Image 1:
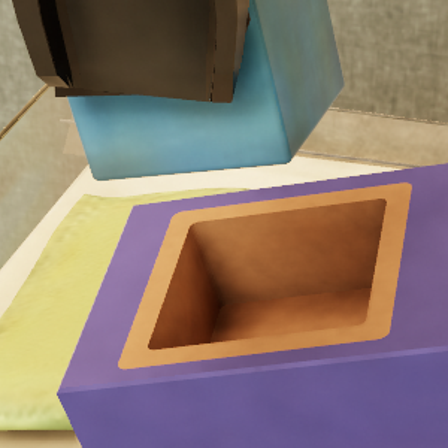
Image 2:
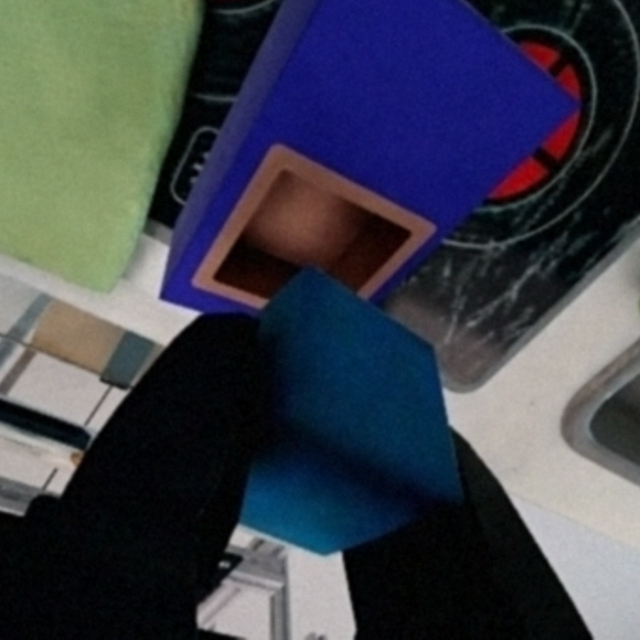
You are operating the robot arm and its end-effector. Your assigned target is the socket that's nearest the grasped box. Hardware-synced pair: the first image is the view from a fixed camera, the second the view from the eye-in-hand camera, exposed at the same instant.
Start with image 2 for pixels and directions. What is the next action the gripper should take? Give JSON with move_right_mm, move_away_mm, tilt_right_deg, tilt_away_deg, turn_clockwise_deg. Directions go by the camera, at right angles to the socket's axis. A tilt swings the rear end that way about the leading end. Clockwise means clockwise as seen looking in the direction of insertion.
{"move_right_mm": -0.5, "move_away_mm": -0.3, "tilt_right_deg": 8, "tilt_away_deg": 6, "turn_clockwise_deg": -6}
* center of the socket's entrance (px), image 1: (272, 270)
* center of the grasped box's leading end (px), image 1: (224, 133)
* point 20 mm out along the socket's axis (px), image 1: (236, 164)
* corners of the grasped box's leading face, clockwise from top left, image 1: (168, 105), (348, 86), (290, 166), (91, 184)
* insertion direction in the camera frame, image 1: [0.21, 0.76, 0.62]
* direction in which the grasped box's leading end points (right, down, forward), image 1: [0.18, 0.85, 0.49]
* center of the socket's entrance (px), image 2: (309, 257)
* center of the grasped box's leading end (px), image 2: (321, 348)
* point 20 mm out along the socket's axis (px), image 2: (316, 324)
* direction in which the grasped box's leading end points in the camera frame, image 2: [0.08, -0.67, 0.74]
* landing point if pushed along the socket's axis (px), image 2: (311, 258)
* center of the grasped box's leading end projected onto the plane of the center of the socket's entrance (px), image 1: (271, 272)
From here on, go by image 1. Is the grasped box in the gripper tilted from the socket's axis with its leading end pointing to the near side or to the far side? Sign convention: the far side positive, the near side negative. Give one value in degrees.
-9
